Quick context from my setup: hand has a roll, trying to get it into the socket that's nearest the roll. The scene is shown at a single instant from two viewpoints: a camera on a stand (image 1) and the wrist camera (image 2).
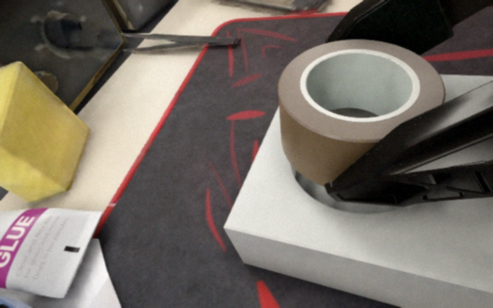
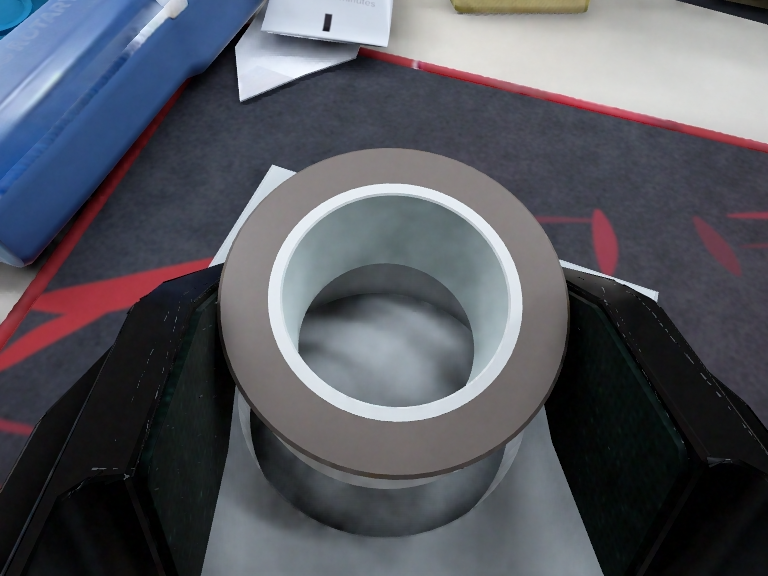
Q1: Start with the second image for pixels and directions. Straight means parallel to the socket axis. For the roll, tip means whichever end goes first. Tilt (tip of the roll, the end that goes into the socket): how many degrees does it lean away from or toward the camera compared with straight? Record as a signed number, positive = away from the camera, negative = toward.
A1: 7°
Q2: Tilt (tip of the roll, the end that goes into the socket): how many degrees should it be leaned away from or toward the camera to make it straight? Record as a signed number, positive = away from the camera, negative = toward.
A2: -7°
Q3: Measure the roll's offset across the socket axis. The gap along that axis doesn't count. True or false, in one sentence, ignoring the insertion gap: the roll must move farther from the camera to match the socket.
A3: False, it must not move farther from the camera.
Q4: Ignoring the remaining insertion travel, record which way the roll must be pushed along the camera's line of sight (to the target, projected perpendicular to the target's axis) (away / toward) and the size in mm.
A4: Toward, 4 mm
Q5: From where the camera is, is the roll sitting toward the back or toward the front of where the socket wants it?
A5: back
